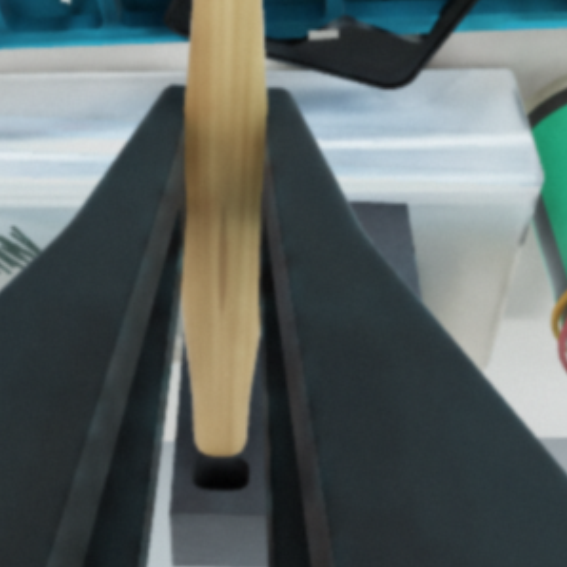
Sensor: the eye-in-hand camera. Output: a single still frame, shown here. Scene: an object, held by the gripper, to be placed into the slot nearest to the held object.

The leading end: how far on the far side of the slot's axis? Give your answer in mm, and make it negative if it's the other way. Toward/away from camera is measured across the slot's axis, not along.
2.2
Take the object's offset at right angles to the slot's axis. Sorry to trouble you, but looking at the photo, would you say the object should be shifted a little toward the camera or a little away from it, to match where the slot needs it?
toward
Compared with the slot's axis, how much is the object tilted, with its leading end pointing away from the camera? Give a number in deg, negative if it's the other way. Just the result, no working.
-1
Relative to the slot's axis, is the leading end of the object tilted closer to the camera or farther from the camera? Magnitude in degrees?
1 deg closer
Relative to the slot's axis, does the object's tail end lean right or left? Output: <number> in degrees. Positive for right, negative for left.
-1
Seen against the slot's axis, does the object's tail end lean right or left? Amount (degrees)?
1 deg left
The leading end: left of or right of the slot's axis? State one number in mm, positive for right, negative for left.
-0.4
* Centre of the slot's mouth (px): (220, 473)
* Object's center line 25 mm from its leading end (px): (221, 394)
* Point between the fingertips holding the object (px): (226, 121)
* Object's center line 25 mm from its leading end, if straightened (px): (223, 397)
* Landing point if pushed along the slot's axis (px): (219, 459)
